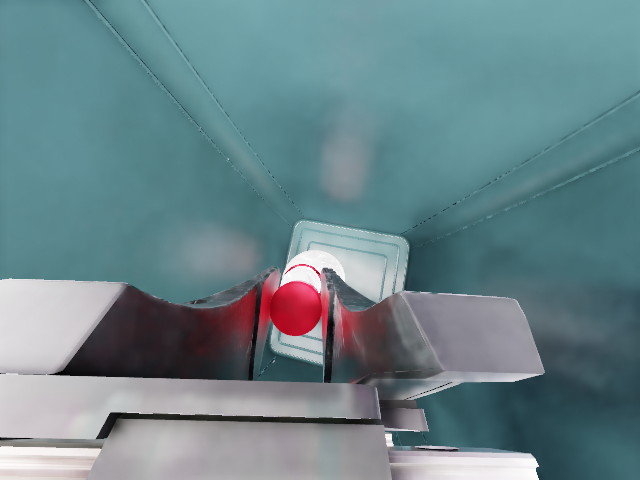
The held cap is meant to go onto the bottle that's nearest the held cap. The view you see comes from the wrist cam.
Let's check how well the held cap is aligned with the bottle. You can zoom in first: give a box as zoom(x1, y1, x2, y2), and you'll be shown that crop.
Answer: zoom(210, 250, 350, 390)
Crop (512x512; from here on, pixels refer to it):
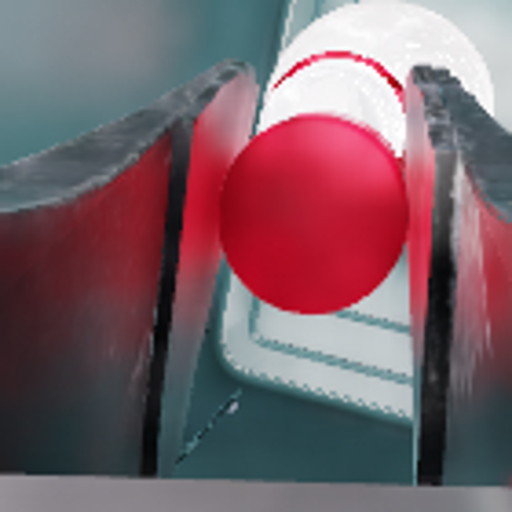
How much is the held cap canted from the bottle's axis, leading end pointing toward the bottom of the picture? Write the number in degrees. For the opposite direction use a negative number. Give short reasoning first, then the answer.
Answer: Leading end at (320, 201)
10 mm back along its center line: (314, 210)
If it were straight, that would be at (307, 211)
The difference has a component of 1.4 px toward the top of the picture
At about 6.35 px/mm, that's 1.4 / 6.35 = 0.2 mm
Its rear end leans asin(0.2 / 10) = 1° that way, so its leading end points toward the bottom of the picture
Answer: 1
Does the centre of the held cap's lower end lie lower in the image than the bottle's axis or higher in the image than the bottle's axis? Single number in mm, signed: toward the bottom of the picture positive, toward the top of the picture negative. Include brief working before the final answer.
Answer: Leading end at (320, 201), bottle at (322, 135)
Gap along the axis ≈ 3.8 mm
Pushed straight on, it lands at (325, 197)
Its miss has a component of 62.3 px toward the bottom of the picture
Scale that way ≈ 5.61 px/mm
Offset = 62.3 / 5.61 = 11.1 mm
Answer: 11.1
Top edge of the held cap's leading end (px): (322, 109)
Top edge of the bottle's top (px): (323, 66)
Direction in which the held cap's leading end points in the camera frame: [-0.01, 0.17, 0.99]
